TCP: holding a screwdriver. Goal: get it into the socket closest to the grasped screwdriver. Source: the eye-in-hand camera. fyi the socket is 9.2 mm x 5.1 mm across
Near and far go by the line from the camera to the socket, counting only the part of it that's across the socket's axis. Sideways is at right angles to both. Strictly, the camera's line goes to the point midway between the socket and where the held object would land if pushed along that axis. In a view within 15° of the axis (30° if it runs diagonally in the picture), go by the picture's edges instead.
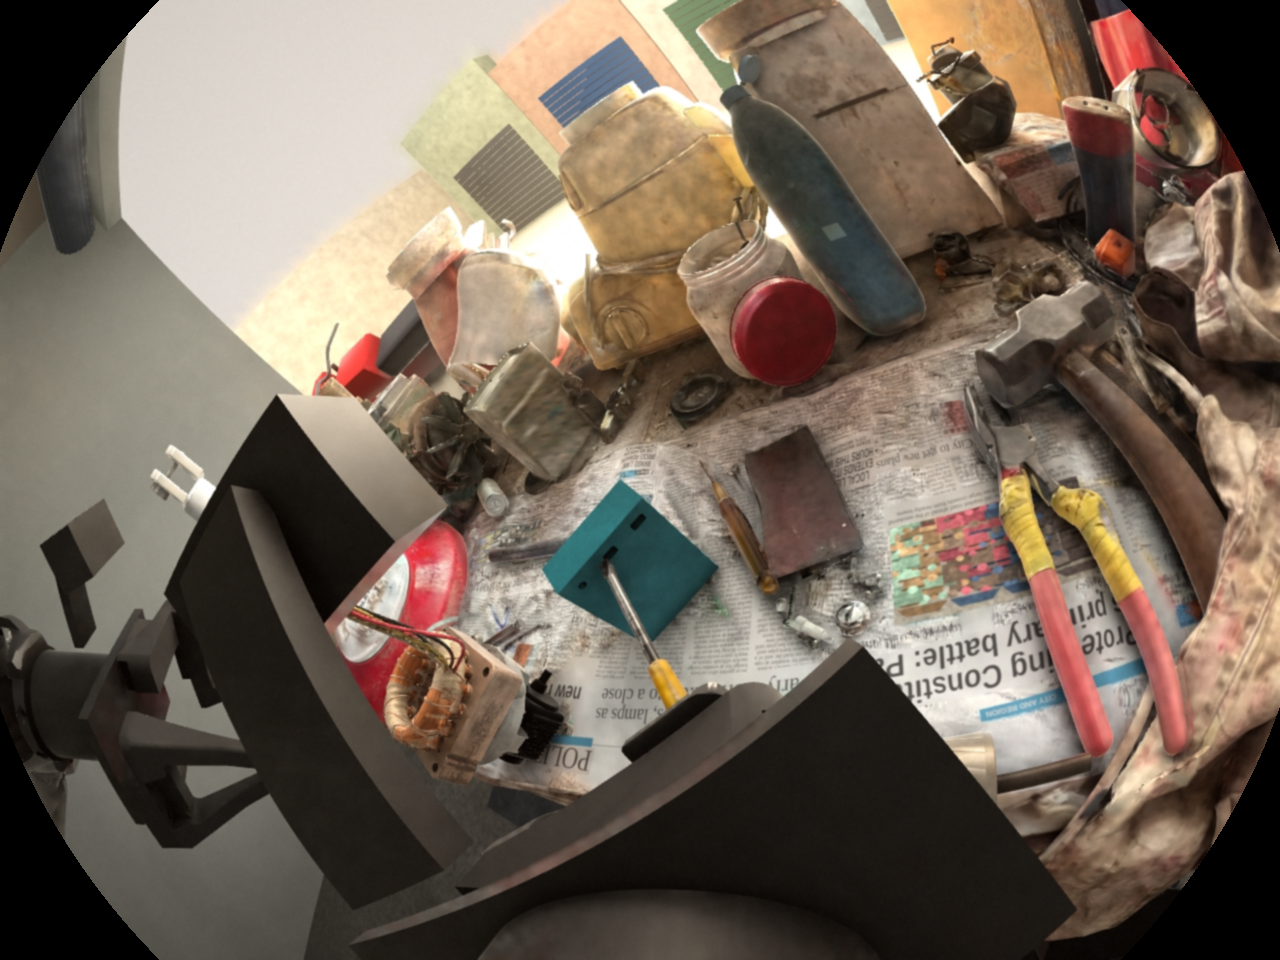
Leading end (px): [603, 561]
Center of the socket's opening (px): [610, 554]
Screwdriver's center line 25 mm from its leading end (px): [620, 591]
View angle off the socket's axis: 40°
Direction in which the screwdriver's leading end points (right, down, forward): [-0.37, -0.43, 0.82]
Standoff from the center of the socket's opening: 1.9 mm
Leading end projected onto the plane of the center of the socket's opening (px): [601, 559]
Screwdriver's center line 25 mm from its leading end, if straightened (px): [626, 587]
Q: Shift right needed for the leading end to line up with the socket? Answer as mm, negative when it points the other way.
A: 4.9
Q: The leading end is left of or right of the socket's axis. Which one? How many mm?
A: 4.9 mm left
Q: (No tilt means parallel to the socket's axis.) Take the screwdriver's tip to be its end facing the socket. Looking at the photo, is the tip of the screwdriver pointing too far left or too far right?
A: It's pointing too far right.
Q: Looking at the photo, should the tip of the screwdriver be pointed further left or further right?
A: It should be pointed further left.
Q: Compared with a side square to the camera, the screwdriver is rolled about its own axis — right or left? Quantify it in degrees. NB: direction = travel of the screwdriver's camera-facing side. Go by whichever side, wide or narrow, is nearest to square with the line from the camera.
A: 12° left
